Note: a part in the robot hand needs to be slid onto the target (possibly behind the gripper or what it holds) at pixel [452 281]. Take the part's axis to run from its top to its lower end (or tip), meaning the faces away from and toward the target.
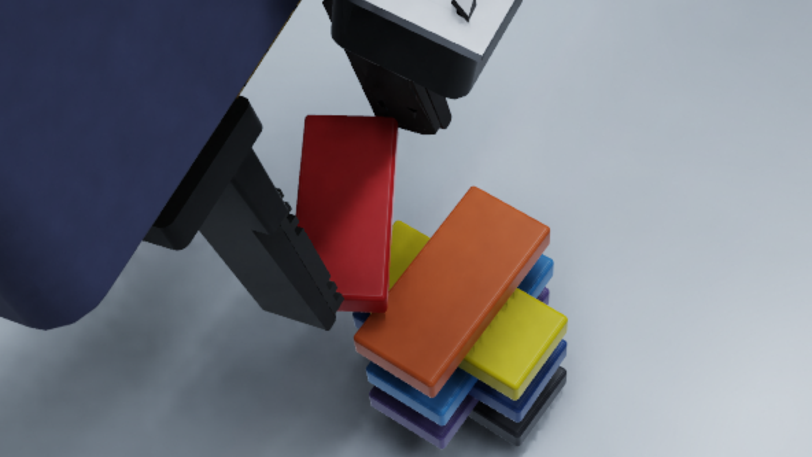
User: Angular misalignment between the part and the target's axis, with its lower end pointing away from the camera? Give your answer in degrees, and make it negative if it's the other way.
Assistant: 1
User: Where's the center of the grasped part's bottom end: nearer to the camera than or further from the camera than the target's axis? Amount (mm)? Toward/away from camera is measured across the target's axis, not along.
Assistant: further, 17 mm
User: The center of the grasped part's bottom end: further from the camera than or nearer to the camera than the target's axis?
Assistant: further
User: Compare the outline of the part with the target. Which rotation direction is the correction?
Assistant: Clockwise
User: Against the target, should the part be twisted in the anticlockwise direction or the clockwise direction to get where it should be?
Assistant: clockwise
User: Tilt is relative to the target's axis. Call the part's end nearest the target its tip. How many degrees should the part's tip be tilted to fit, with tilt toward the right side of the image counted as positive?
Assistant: 2°
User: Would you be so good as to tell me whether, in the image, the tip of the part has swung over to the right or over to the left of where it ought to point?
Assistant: It has swung 2° over to the left.
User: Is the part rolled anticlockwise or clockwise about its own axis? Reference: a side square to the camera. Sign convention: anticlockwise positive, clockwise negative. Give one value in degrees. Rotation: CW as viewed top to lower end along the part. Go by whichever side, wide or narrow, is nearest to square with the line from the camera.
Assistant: -10
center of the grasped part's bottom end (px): [346, 219]
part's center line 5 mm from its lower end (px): [344, 207]
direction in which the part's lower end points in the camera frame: [0.08, 0.45, 0.89]
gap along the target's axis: 2 mm
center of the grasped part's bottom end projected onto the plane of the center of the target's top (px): [346, 223]
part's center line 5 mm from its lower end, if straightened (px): [343, 206]
